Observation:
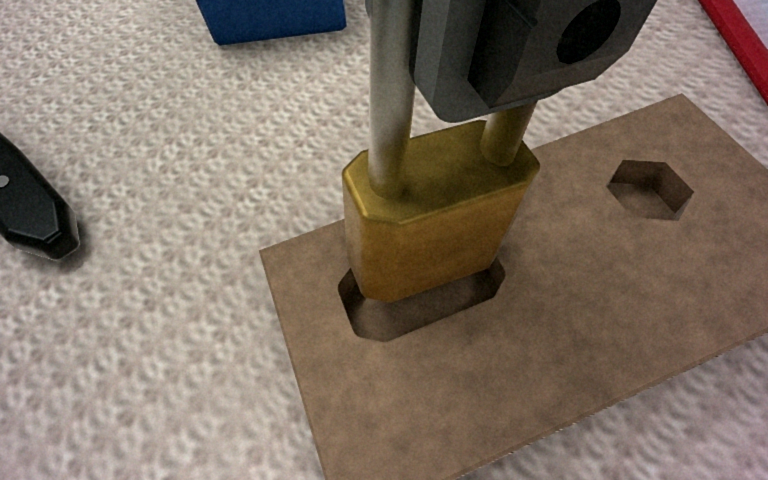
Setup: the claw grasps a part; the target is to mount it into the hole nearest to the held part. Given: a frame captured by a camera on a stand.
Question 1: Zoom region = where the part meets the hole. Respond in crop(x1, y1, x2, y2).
crop(290, 20, 680, 410)
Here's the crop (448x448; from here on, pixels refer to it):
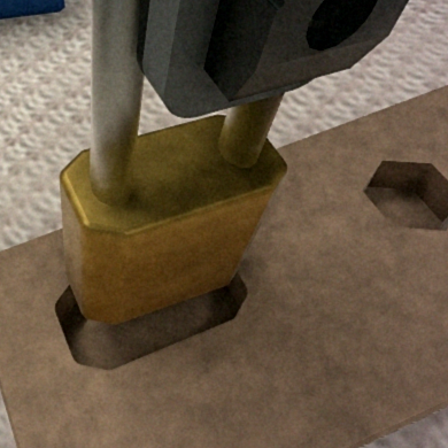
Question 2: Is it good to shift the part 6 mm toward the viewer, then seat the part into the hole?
Not yet. Tilt the part's top 6° to the left and 2° toward the viewer, pivoting on its lower end. Then make that move, and slide it straight in.
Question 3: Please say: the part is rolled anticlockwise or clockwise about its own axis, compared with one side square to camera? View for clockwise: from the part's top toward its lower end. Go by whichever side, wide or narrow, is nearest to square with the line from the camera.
anticlockwise
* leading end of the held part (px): (153, 269)
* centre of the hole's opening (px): (150, 299)
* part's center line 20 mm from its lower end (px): (166, 211)
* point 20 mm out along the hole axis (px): (150, 250)
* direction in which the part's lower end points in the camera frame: [-0.03, 0.53, 0.85]
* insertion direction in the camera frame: [0.07, 0.50, 0.86]
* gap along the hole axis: 3 mm
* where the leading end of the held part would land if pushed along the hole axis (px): (153, 275)
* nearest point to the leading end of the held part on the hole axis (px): (150, 293)
